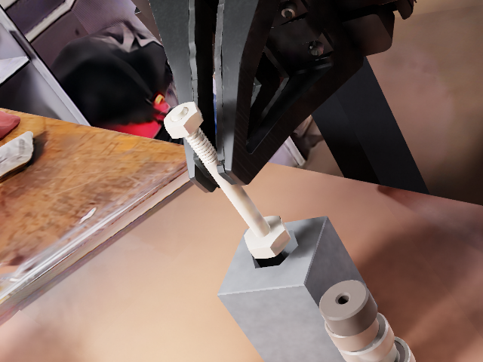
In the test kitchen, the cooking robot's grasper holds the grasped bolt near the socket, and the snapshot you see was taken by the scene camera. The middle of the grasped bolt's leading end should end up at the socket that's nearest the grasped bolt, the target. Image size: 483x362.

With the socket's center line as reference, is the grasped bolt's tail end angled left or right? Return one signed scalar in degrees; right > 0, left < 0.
-3
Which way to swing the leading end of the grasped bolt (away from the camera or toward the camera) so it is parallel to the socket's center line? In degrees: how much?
toward, 6°
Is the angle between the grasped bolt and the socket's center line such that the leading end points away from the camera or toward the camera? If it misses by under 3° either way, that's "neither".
away
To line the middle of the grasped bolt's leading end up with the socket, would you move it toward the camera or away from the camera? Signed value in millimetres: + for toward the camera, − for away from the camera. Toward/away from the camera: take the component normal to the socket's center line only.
-7.7
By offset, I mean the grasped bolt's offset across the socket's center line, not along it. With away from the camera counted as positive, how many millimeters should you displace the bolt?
7.7 mm
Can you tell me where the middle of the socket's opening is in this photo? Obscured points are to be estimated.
(274, 248)
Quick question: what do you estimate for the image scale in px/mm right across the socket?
2.7
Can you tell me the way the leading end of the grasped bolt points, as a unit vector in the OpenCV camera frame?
[0.47, 0.67, 0.57]
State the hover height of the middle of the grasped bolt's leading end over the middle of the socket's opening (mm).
8.4 mm
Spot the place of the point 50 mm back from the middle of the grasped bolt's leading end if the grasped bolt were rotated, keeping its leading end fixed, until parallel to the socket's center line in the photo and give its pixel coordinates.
(203, 135)
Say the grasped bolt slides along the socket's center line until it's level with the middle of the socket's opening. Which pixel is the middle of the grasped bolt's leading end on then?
(281, 258)
